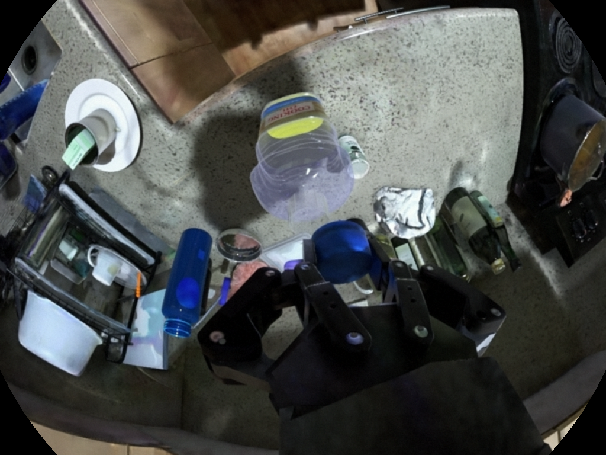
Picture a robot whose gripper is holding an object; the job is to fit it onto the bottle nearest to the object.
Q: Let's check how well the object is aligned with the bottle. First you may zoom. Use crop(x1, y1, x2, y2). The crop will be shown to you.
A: crop(260, 150, 410, 300)
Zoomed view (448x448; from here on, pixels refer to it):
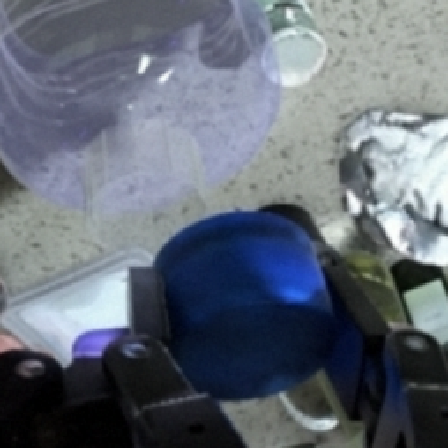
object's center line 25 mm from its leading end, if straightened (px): [250, 352]

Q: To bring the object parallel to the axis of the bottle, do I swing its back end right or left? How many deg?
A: right, 1 deg

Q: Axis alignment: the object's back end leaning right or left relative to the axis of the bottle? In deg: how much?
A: left, 1 deg
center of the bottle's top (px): [147, 217]
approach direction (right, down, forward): [-0.07, -0.74, 0.67]
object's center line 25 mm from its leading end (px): [249, 352]
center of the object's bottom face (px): [232, 267]
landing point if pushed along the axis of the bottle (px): [215, 188]
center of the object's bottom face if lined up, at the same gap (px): [157, 296]

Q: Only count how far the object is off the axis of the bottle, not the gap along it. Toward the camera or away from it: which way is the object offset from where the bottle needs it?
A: Toward

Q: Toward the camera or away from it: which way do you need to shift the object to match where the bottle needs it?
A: Away
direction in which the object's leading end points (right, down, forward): [-0.05, -0.73, 0.68]
